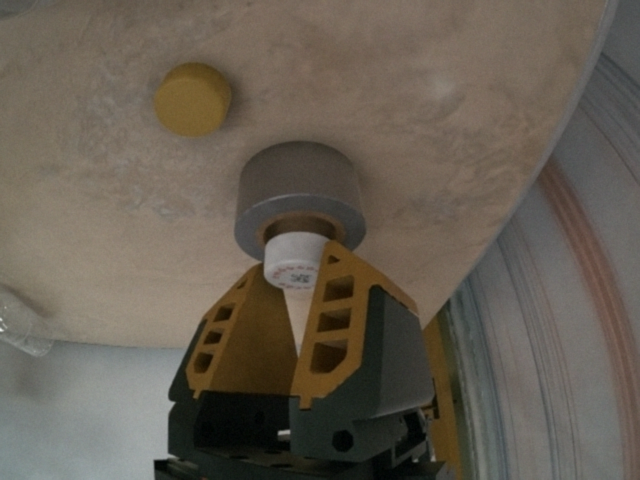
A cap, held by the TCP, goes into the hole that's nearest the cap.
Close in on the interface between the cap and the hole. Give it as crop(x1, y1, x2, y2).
crop(240, 150, 410, 320)
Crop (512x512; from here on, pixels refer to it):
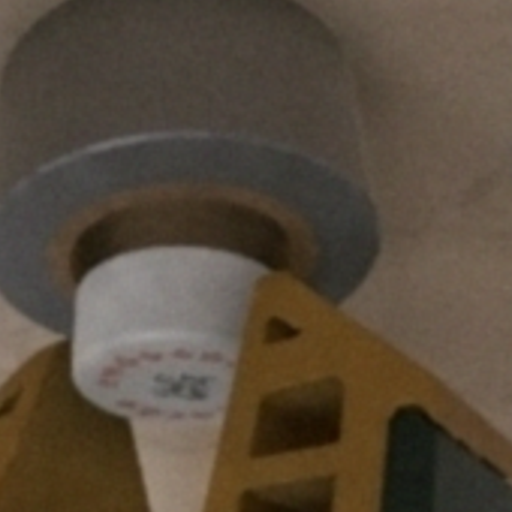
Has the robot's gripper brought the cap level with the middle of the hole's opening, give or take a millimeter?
no
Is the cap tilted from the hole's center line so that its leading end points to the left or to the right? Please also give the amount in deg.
right, 4.2 degrees
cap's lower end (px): (184, 304)
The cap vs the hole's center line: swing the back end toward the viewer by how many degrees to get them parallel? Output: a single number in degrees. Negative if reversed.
0.4
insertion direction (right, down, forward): [-0.07, -0.85, 0.52]
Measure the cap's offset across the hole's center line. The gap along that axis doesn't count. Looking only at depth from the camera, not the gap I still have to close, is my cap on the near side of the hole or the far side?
It's on the near side.
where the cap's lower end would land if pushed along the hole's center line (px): (181, 251)
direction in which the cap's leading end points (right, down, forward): [0.00, -0.85, 0.52]
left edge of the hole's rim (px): (69, 270)
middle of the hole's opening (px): (182, 264)
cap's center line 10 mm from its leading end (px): (182, 367)
